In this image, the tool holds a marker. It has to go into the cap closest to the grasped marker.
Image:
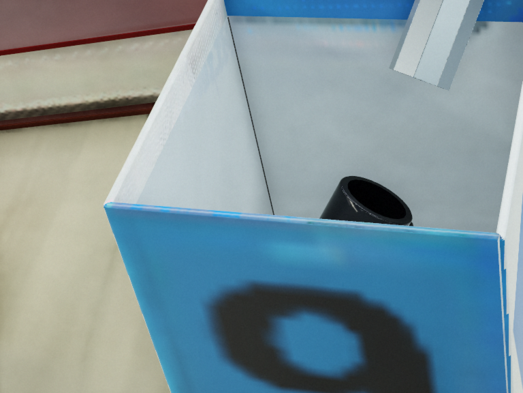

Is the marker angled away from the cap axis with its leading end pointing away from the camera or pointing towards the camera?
towards

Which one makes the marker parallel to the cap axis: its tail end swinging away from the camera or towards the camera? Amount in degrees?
towards, 17 degrees

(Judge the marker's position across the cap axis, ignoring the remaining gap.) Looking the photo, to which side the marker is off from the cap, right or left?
Left

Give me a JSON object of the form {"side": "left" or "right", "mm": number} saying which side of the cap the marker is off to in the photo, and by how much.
{"side": "left", "mm": 6.1}

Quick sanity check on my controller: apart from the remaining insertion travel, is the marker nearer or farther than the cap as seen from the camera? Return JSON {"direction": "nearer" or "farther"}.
{"direction": "nearer"}

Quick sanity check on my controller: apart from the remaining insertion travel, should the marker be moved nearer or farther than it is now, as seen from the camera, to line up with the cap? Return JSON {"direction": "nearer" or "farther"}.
{"direction": "farther"}

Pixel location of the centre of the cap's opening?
(376, 199)

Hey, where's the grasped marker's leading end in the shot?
(418, 79)

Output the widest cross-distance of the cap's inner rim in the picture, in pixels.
66 px

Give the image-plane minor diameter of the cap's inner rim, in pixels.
25 px

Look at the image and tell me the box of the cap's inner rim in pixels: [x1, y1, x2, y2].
[347, 179, 405, 219]

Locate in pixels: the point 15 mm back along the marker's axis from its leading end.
(440, 23)

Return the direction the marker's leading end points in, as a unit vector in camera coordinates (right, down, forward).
[-0.35, 0.93, 0.13]

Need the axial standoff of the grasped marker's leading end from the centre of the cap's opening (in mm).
36.0 mm

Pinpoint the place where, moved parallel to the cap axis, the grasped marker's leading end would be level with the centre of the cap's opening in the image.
(353, 193)
